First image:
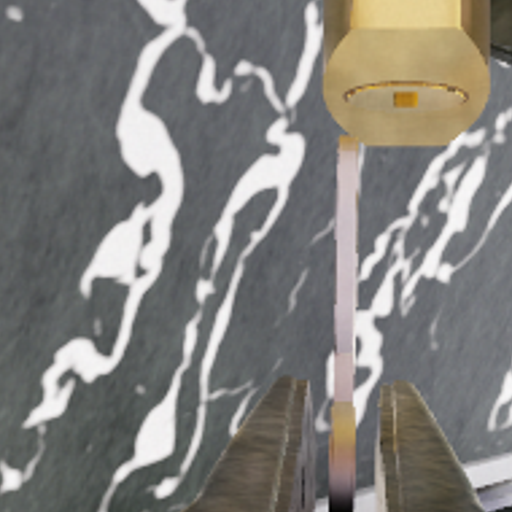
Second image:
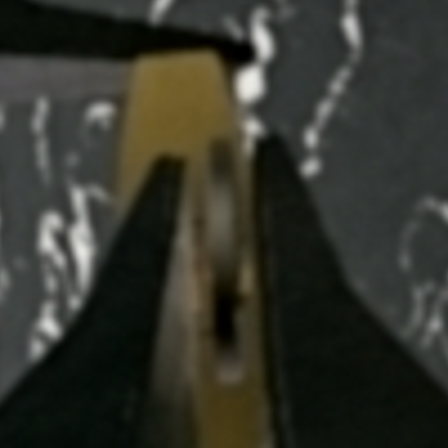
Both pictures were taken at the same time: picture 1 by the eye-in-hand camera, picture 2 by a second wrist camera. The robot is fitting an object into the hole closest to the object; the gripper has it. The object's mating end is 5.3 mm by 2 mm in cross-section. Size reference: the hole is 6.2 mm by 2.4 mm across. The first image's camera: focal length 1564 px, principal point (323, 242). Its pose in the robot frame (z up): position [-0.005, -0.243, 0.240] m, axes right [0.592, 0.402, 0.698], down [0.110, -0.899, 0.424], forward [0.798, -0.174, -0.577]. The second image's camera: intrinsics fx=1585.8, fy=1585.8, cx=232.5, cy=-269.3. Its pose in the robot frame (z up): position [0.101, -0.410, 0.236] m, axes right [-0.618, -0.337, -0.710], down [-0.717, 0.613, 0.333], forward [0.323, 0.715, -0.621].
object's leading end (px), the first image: (348, 137)
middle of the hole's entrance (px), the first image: (405, 99)
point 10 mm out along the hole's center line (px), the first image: (405, 204)
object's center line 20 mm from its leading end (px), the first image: (344, 348)
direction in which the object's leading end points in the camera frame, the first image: [0.02, -0.99, 0.15]
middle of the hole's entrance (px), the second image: (191, 278)
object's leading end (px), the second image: (240, 272)
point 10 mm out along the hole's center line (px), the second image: (183, 272)
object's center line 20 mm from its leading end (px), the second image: (232, 265)
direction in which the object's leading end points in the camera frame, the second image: [0.04, 0.35, 0.94]
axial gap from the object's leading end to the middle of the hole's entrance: 3.6 mm
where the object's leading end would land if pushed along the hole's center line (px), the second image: (242, 274)
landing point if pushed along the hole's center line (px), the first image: (348, 99)
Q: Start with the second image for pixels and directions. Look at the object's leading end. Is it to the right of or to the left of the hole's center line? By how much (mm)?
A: right, 5.4 mm
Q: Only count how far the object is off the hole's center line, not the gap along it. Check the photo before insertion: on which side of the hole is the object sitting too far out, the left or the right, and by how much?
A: The right, 5.4 mm
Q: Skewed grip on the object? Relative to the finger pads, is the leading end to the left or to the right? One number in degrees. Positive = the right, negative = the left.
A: -1
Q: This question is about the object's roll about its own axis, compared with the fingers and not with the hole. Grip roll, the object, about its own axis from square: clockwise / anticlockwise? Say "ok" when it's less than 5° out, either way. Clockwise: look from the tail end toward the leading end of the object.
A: ok
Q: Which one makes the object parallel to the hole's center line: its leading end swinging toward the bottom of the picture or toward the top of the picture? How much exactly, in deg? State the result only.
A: down, 1°
